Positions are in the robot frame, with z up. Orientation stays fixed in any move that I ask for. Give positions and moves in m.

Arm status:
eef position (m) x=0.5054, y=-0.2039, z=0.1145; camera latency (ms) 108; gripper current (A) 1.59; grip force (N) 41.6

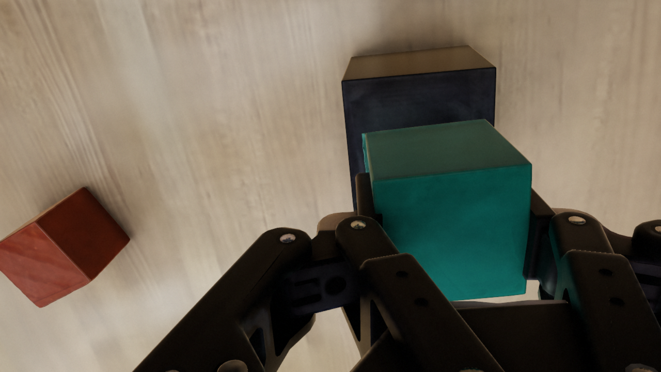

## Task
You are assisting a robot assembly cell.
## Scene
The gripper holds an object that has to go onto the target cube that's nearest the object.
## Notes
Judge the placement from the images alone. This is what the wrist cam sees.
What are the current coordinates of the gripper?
x=0.5054, y=-0.2039, z=0.1145
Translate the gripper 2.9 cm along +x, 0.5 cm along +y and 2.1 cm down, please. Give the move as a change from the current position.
x=0.0290, y=0.0050, z=-0.0210
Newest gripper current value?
1.59 A
